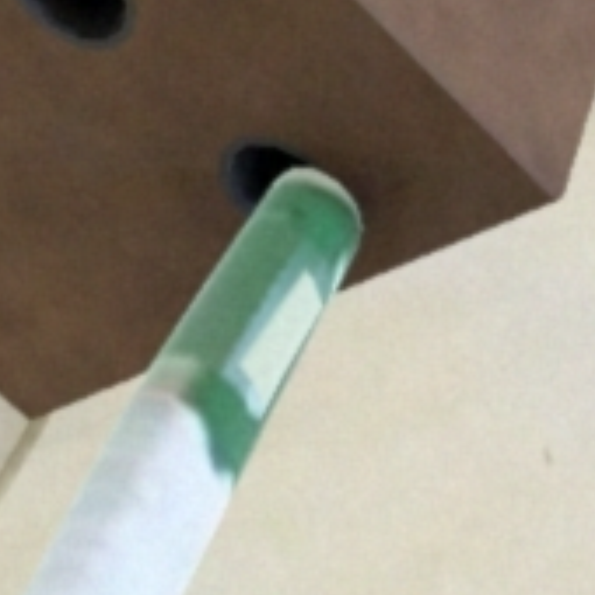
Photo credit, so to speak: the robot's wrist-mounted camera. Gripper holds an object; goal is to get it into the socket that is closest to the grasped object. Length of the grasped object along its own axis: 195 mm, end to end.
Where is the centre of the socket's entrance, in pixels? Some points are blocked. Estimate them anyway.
(281, 191)
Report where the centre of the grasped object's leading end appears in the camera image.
(317, 213)
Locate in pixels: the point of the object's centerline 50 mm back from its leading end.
(133, 537)
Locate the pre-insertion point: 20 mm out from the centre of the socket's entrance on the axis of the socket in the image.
(223, 340)
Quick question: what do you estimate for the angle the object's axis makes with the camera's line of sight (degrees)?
40 degrees
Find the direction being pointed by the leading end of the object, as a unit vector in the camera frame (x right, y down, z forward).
[0.32, -0.57, 0.76]
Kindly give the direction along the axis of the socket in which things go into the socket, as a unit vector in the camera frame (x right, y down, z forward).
[0.27, -0.72, 0.63]
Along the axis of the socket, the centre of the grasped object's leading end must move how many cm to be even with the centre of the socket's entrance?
0.2 cm
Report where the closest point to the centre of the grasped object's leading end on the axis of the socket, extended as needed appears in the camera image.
(275, 206)
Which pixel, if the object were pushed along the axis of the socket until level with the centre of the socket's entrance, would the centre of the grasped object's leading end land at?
(323, 198)
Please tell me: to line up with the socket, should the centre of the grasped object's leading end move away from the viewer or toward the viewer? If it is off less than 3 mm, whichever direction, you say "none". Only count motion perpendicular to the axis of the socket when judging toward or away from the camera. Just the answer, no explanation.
none
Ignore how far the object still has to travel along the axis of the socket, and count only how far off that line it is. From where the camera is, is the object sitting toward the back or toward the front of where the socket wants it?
front
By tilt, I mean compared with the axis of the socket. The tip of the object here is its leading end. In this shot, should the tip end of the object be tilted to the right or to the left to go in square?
It should be tilted to the left.
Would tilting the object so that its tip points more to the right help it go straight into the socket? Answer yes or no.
no
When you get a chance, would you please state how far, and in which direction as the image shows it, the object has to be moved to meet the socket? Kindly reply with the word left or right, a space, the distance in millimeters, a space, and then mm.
left 4 mm
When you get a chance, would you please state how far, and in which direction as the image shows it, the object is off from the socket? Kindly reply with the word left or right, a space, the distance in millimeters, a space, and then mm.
right 4 mm
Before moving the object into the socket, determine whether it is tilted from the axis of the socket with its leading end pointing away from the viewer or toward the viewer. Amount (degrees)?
Away, 10 degrees
